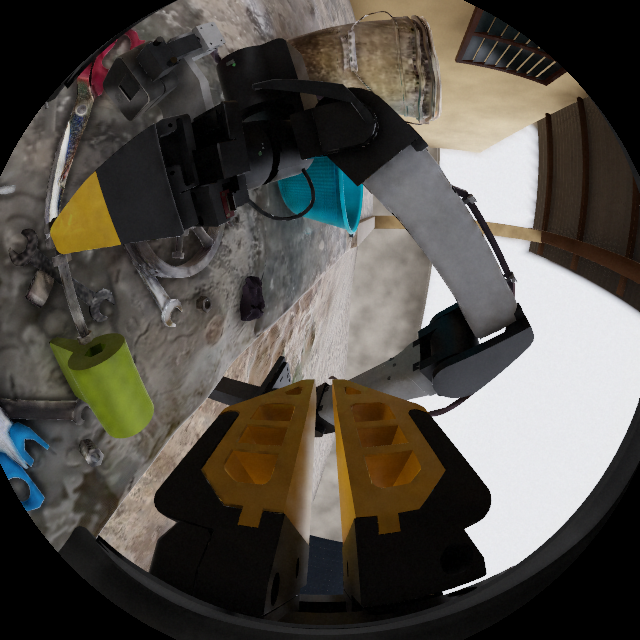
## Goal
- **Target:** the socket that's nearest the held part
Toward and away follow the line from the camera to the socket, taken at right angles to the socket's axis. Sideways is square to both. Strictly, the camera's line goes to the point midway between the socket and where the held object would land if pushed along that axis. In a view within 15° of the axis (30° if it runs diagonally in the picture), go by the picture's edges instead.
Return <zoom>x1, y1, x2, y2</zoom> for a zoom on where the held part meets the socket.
<zoom>30, 270, 130, 370</zoom>
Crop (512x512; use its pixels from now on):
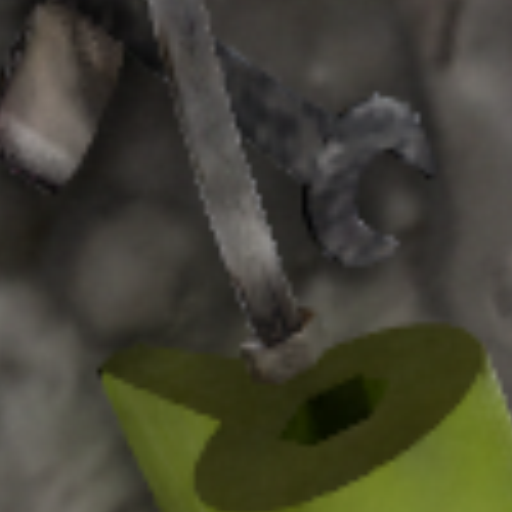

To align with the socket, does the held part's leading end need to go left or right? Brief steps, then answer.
Leading end at (290, 361), socket at (334, 409)
Gap along the axis ≈ 6.1 mm
Pushed straight in, it lands at (310, 409)
Its miss has a component of 22.7 px left
Scale that way ≈ 7.96 px/mm
Offset = 22.7 / 7.96 = 2.9 mm
=> Right

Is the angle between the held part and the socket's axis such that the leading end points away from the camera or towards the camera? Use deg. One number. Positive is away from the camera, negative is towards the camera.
0

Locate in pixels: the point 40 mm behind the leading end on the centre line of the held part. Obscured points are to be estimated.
(177, 9)

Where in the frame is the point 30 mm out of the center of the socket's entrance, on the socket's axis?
(246, 152)

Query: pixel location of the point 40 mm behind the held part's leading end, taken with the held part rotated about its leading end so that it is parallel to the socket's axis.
(184, 7)
